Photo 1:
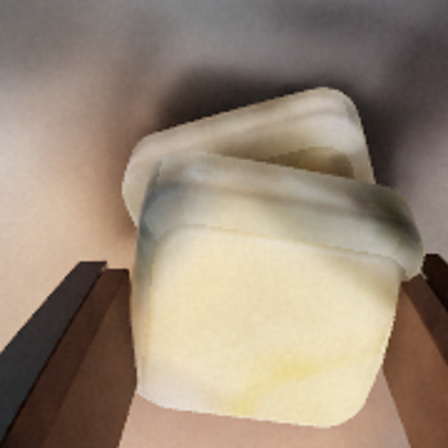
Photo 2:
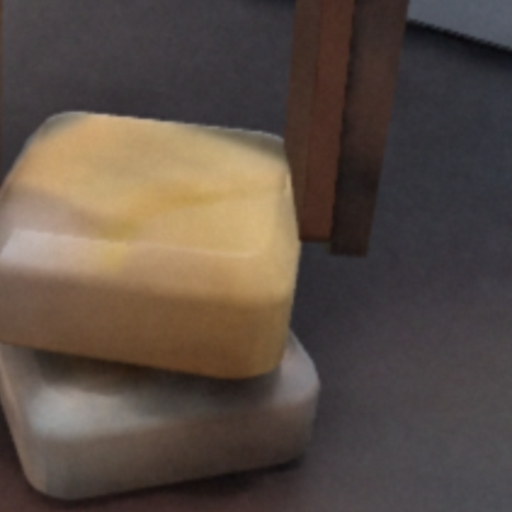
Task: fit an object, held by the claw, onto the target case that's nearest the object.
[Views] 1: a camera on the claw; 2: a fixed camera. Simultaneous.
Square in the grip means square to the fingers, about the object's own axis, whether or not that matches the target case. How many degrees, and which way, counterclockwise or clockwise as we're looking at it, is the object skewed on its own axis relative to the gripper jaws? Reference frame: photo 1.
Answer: 12 degrees clockwise
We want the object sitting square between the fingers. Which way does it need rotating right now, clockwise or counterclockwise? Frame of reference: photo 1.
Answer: It needs rotating counterclockwise, by 12°.
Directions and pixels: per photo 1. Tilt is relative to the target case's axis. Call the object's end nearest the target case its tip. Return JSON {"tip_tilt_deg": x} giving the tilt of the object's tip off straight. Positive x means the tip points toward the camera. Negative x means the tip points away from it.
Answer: {"tip_tilt_deg": -3}
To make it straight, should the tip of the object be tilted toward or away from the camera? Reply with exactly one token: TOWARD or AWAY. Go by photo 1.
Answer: TOWARD
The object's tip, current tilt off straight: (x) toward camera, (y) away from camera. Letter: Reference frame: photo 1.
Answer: y
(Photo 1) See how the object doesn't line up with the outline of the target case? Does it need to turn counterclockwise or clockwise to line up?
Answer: counterclockwise
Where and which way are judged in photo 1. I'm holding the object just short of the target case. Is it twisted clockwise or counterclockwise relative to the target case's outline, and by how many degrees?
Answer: Clockwise, 27 degrees.
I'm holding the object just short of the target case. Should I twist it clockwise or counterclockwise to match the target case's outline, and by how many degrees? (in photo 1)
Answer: Counterclockwise, 27 degrees.
